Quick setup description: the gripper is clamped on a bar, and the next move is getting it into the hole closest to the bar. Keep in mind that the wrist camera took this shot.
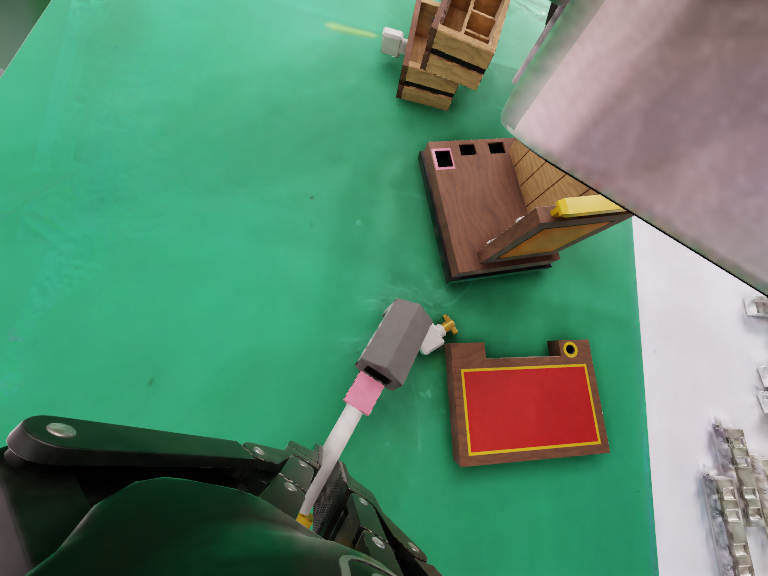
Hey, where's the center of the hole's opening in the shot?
(377, 375)
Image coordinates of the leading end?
(371, 378)
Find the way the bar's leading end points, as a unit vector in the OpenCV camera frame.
[0.48, -0.76, 0.43]
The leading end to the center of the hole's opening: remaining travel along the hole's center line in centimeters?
0.4 cm
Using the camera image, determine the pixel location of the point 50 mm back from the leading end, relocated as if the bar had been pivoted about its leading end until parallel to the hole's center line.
(321, 470)
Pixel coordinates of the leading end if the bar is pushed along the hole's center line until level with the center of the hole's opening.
(374, 373)
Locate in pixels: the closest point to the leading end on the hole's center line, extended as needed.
(374, 381)
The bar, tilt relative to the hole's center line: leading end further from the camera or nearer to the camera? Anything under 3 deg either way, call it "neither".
Nearer
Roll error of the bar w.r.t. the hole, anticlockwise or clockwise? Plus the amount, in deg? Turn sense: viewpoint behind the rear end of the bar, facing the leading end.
Anticlockwise, 4 deg
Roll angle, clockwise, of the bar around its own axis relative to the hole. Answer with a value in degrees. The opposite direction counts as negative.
-4
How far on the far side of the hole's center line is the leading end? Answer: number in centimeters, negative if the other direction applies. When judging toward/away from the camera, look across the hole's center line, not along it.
-0.1
